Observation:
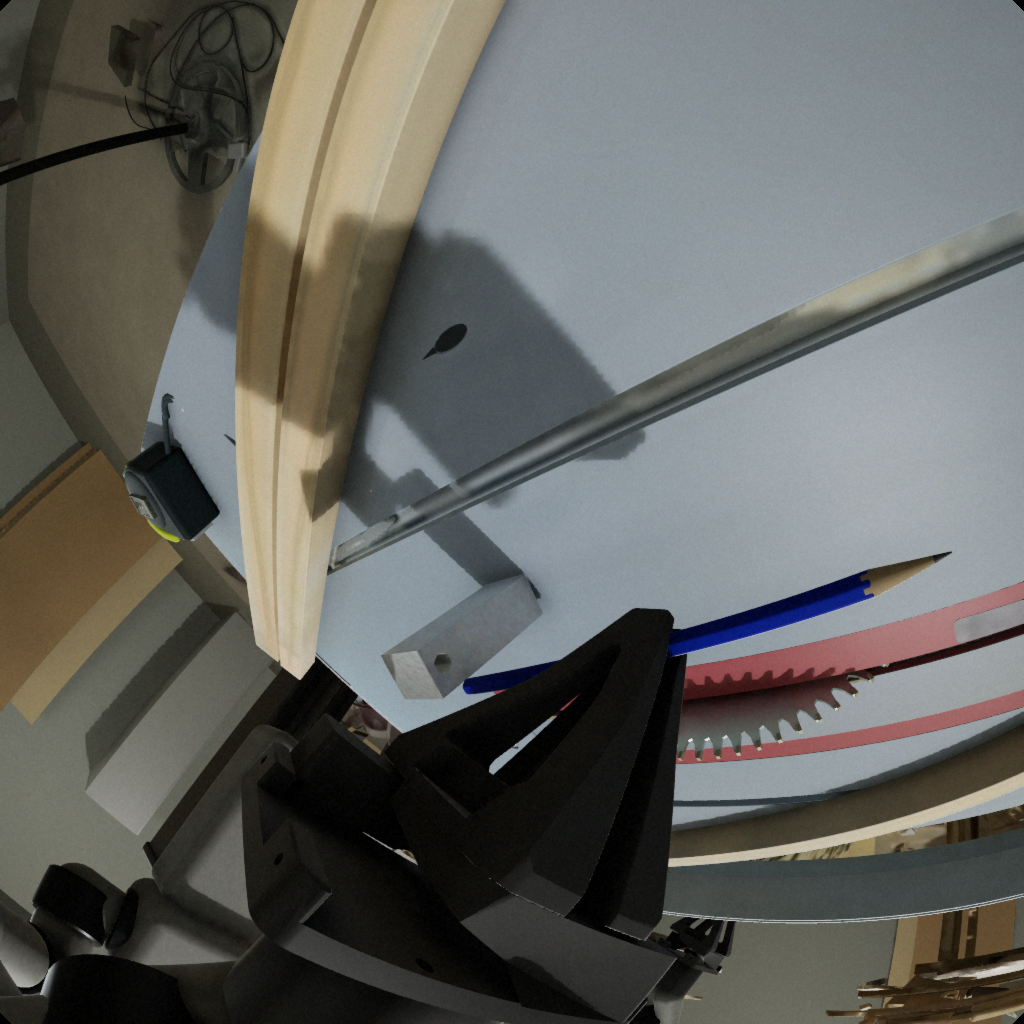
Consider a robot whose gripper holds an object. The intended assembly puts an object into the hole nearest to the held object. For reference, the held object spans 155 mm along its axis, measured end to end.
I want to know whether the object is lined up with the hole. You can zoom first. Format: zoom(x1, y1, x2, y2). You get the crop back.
zoom(400, 640, 520, 760)
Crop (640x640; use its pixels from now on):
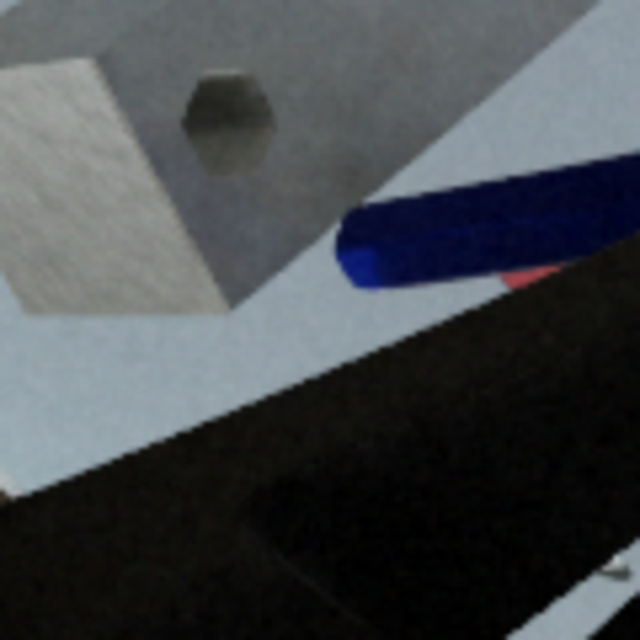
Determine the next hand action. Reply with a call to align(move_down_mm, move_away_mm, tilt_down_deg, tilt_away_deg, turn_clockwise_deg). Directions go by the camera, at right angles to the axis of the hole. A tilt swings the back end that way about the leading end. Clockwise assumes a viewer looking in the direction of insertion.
align(-9.6, -4.3, 4, 1, 0)
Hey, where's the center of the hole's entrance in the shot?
[230, 123]
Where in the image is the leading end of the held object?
[358, 250]
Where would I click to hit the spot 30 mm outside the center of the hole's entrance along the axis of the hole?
[526, 89]
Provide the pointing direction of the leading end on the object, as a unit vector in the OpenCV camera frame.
[-0.68, 0.36, 0.64]
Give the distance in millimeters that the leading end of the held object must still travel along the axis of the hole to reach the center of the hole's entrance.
7 mm
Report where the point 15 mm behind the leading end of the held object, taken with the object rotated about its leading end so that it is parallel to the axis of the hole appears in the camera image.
[508, 241]
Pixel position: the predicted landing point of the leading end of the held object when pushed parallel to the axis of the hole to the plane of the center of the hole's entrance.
[290, 254]
